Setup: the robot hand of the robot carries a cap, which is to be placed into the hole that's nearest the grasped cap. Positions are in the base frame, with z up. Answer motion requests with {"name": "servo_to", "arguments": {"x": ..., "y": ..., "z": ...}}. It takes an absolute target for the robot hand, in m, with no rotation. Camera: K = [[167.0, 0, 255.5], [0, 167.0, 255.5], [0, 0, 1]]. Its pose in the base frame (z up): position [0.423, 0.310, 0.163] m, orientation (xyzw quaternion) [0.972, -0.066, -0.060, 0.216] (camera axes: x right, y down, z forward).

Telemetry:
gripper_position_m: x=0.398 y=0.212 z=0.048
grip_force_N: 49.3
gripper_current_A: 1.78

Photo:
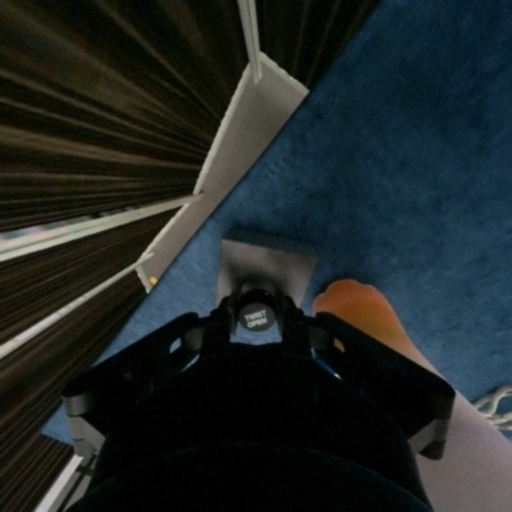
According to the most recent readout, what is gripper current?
1.78 A

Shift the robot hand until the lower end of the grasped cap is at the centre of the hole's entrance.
{"name": "servo_to", "arguments": {"x": 0.398, "y": 0.212, "z": 0.035}}
